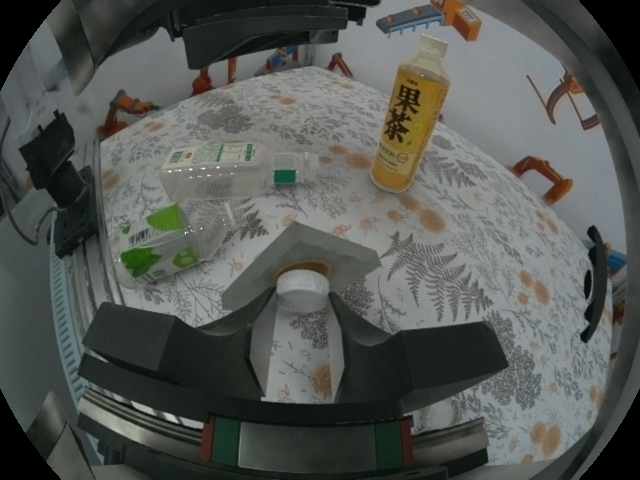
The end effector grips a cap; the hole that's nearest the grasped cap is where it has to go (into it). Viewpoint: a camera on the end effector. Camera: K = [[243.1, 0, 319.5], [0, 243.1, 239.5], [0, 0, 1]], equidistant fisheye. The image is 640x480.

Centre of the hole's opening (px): [302, 275]
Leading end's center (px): [303, 284]
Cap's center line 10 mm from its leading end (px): [302, 297]
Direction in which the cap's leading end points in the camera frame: [0.01, -0.75, 0.67]
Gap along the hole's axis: 4.5 mm
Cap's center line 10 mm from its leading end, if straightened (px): [306, 298]
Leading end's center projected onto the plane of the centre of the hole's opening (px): [301, 277]
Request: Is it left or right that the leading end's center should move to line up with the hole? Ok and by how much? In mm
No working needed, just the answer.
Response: 0.9 mm right
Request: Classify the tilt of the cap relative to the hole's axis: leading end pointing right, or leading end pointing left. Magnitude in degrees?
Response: 13 deg right
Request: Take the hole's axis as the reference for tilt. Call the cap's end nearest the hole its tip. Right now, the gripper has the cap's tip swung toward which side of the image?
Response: Right
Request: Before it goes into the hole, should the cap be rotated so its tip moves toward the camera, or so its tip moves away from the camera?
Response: It should be rotated so its tip moves toward the camera.
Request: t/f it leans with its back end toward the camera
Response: true
